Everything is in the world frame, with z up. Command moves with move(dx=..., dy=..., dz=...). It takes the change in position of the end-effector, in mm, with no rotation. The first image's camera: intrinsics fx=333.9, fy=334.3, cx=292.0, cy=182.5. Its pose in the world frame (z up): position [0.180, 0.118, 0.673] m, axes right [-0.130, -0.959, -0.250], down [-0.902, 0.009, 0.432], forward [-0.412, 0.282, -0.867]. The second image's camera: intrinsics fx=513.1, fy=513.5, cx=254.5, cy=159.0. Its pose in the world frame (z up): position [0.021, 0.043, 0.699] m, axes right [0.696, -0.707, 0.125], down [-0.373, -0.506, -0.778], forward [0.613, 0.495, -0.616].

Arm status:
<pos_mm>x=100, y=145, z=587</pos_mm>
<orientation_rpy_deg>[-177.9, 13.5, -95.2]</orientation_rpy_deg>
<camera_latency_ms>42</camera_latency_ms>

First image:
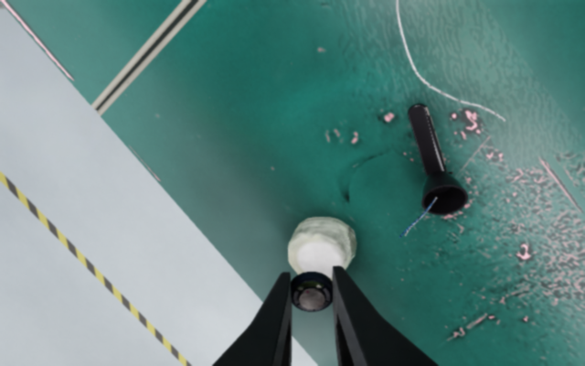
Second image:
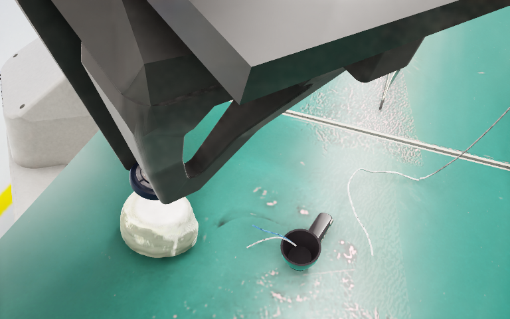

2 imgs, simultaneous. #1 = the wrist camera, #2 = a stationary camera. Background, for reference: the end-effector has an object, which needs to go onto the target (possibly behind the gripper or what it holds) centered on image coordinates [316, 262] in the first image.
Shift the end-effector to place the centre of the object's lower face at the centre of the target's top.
move(dx=2, dy=0, dz=-12)
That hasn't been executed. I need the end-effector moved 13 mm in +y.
move(dx=0, dy=13, dz=0)
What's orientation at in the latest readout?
[-177.9, 13.5, -95.2]
